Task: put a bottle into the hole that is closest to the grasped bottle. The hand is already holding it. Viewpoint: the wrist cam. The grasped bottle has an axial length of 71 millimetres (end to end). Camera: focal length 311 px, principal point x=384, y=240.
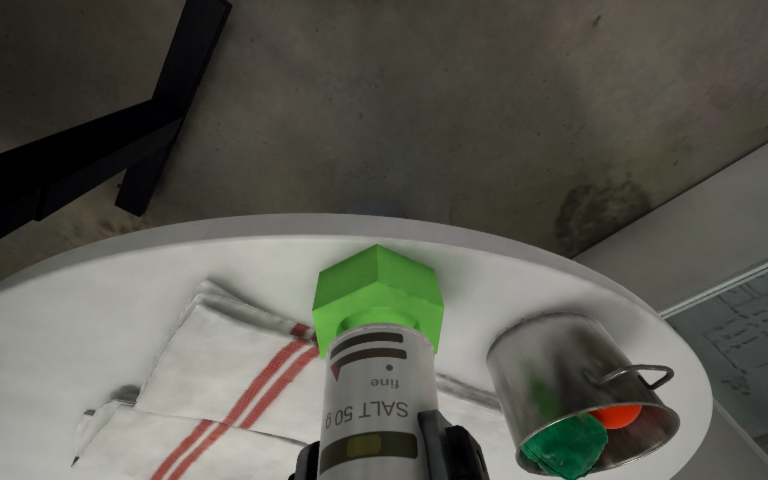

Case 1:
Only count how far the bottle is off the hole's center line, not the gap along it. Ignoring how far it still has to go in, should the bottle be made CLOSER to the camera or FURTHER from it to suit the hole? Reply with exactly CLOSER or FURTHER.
FURTHER
